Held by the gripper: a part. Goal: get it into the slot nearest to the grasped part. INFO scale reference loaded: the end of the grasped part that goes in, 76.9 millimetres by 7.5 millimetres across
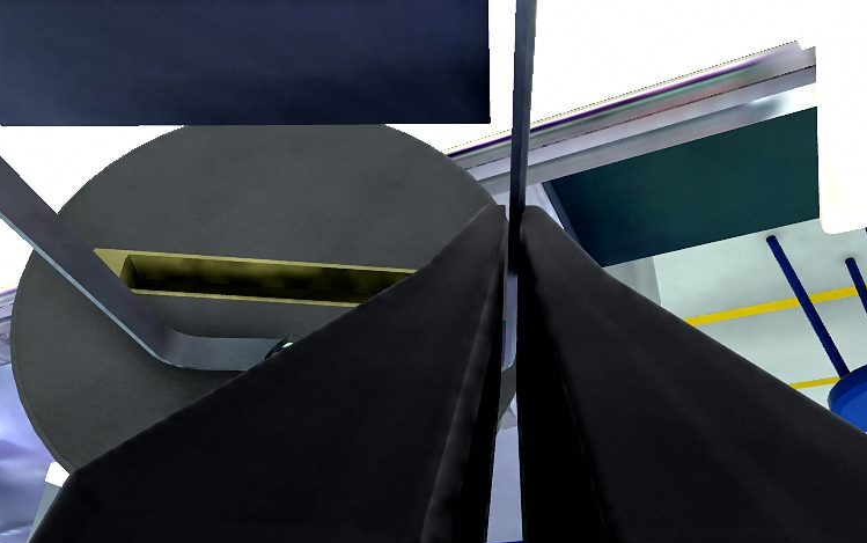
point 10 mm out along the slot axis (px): (282, 258)
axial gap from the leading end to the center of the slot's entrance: 9 mm
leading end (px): (338, 358)

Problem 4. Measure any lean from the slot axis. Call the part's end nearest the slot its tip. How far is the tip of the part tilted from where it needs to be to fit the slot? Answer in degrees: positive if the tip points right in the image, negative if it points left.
+10.9°

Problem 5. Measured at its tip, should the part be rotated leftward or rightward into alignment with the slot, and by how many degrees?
Leftward, 10.9°
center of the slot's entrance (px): (286, 281)

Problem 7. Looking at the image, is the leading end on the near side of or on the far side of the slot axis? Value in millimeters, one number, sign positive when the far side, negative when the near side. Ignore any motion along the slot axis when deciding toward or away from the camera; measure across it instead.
-28

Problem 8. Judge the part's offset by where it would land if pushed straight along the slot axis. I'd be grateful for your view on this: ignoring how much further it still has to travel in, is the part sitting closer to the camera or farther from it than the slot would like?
closer
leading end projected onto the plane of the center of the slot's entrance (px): (339, 377)
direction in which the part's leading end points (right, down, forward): [0.07, 0.46, 0.88]

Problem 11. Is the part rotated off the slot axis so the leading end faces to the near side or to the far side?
far side

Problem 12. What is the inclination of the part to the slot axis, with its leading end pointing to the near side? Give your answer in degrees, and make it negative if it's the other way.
-4.6

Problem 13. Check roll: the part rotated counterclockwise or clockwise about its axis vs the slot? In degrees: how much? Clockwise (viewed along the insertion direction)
clockwise, 2.1°

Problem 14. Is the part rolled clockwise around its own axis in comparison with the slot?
yes

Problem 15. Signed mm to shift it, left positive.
10 mm

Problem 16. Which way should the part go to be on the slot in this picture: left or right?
left
